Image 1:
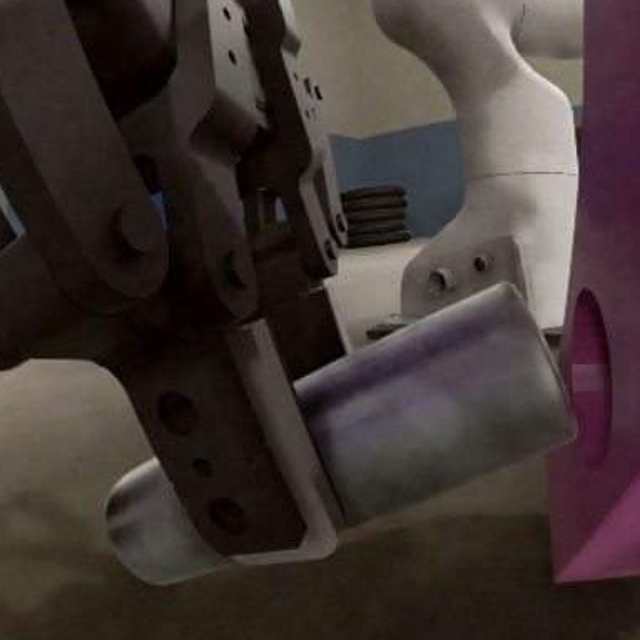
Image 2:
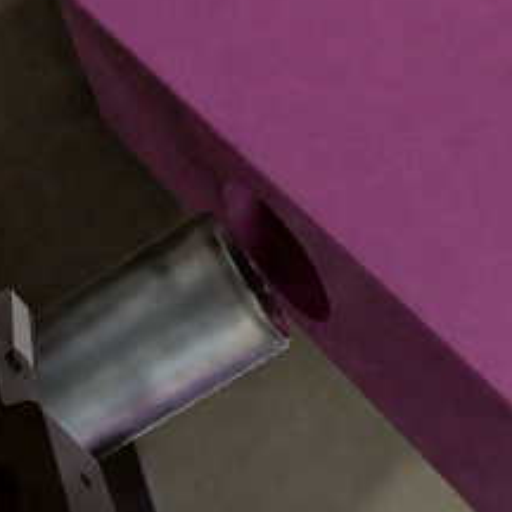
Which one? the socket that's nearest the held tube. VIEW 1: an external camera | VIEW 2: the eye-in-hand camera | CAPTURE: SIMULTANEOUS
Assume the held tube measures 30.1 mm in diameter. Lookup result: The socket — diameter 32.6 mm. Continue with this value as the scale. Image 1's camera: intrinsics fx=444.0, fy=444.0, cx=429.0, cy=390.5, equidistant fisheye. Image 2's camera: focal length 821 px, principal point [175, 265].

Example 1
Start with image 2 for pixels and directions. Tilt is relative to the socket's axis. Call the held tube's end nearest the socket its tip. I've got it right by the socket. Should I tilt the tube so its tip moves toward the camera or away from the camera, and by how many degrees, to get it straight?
Tip away from the camera, 20.8°

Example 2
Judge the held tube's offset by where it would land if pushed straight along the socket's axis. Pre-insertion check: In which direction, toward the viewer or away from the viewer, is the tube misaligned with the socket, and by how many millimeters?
Toward the viewer, 4.3 mm

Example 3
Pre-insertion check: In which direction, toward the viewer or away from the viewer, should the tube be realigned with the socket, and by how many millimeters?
Away from the viewer, 4.3 mm
